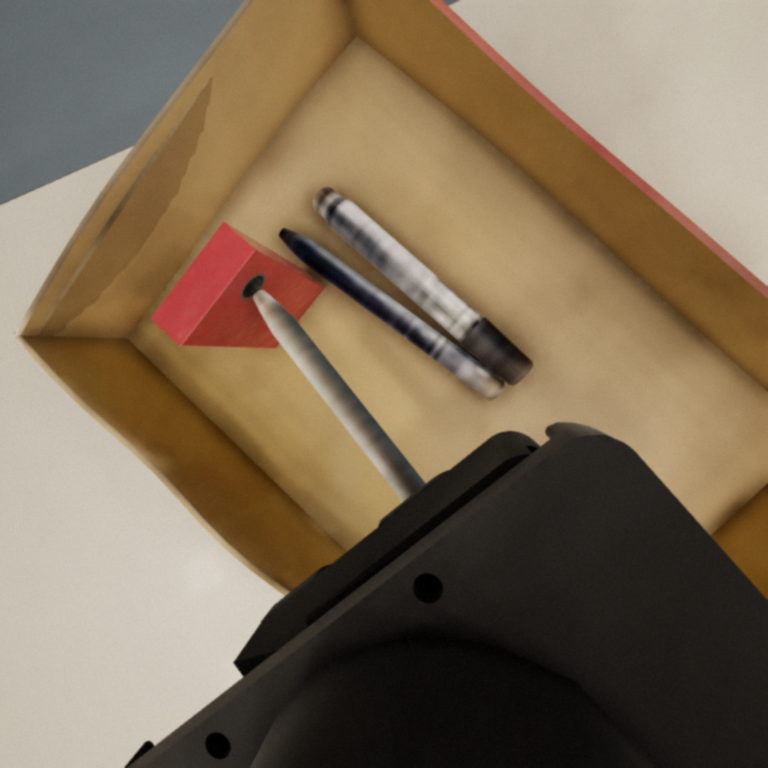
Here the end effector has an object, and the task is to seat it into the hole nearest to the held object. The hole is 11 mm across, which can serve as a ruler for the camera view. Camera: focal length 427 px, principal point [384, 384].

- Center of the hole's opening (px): [253, 286]
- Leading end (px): [259, 294]
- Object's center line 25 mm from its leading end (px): [294, 340]
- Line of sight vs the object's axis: 60°
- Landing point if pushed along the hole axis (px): [254, 290]
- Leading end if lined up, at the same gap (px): [257, 290]
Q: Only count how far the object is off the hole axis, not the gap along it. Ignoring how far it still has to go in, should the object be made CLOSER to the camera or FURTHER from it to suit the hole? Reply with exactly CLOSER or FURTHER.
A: CLOSER
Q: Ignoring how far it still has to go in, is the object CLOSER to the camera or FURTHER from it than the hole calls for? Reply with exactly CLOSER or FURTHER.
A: FURTHER
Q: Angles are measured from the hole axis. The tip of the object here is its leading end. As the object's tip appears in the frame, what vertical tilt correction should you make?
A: Tip tilted down
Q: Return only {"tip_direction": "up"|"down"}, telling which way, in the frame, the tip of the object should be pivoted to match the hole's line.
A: {"tip_direction": "down"}
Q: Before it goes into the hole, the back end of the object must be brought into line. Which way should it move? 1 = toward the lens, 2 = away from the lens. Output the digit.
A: 2
